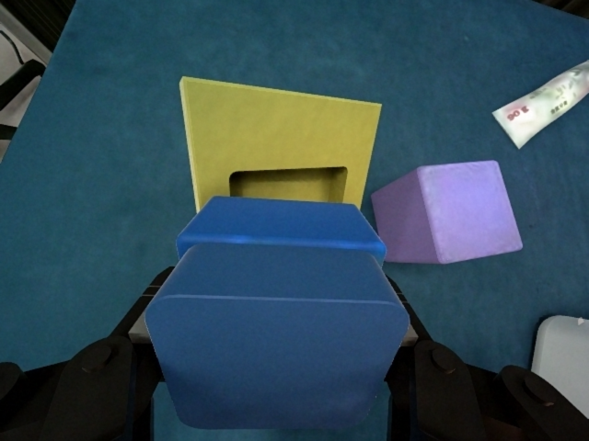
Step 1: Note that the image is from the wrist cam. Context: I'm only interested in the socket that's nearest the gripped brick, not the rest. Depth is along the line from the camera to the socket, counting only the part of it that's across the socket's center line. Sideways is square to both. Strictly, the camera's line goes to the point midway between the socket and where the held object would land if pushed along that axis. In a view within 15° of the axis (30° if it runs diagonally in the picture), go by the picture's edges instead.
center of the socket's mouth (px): x=292, y=228
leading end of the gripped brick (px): x=281, y=260
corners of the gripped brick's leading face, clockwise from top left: x=208, y=194, x=359, y=203, x=335, y=308, x=220, y=305
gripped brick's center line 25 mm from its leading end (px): x=280, y=300
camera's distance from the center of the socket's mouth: 12.0 cm
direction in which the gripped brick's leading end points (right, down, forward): [-0.03, -0.45, 0.89]
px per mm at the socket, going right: 1.8
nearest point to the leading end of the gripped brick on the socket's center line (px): x=306, y=241
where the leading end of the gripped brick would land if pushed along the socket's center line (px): x=270, y=245
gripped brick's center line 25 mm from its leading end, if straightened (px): x=308, y=294

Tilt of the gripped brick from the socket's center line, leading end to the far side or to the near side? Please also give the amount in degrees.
15° to the far side

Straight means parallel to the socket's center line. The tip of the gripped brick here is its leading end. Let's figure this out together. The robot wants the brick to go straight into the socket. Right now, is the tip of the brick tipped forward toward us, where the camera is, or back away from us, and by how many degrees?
Back away from us, 15 degrees.

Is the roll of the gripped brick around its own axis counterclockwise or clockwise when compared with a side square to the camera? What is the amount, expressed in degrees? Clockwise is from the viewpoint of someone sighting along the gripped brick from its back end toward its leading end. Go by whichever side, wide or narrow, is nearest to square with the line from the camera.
2° clockwise
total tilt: 26°
